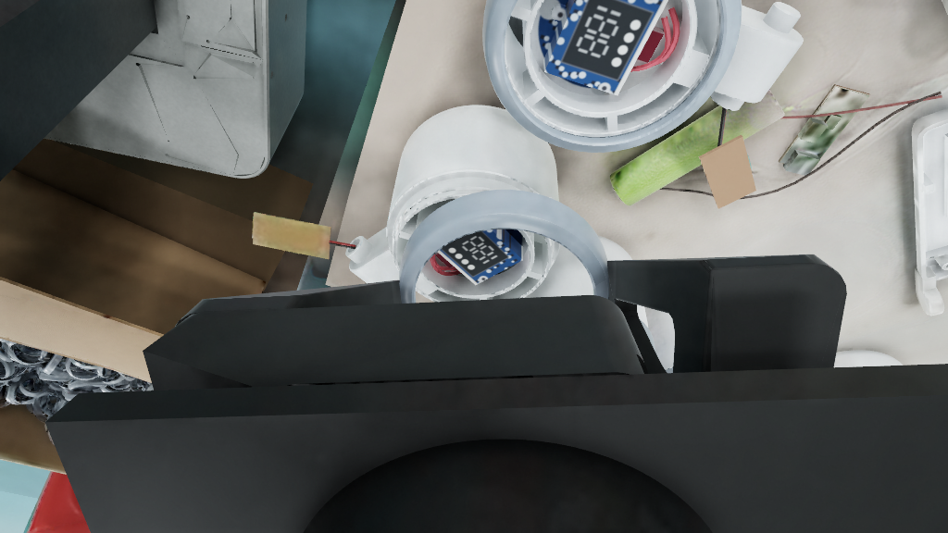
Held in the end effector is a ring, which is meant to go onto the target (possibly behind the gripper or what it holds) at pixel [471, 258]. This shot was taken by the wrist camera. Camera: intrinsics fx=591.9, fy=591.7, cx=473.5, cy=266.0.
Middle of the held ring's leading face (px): [503, 279]
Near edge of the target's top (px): [472, 194]
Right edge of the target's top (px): [552, 261]
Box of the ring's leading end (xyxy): [401, 188, 608, 354]
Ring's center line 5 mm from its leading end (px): [503, 290]
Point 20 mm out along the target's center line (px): [469, 304]

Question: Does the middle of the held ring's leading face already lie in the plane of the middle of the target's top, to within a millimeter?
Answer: No
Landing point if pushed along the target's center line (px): [503, 238]

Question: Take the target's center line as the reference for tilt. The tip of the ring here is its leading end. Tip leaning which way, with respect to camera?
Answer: Away from the camera.

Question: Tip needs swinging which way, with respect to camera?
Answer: Toward the camera.

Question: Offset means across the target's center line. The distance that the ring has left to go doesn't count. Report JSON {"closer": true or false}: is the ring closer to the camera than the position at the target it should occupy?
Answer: {"closer": true}

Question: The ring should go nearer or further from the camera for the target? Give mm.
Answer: Further, 8.9 mm.

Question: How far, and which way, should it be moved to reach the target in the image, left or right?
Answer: 9.9 mm left
